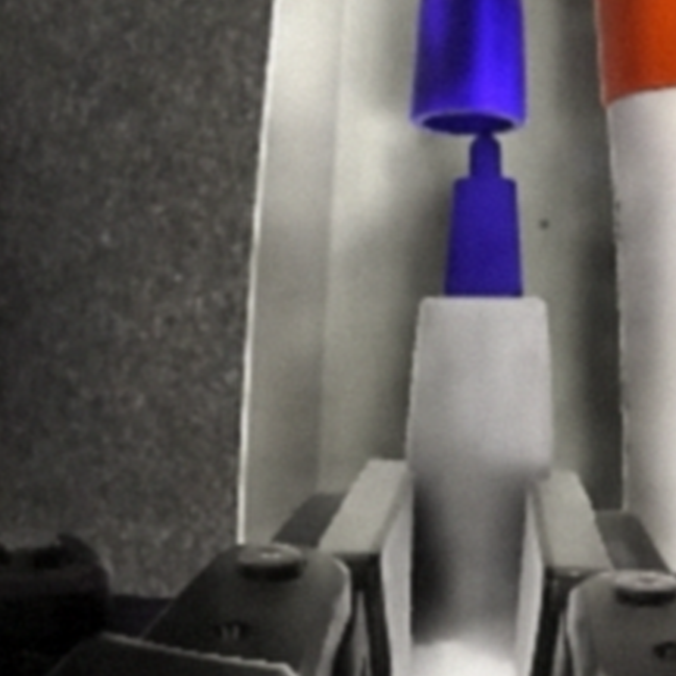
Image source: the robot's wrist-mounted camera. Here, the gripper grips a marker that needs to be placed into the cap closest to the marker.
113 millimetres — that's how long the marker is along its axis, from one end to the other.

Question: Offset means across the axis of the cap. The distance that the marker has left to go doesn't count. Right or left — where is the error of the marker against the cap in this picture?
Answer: Right
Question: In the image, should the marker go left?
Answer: Yes
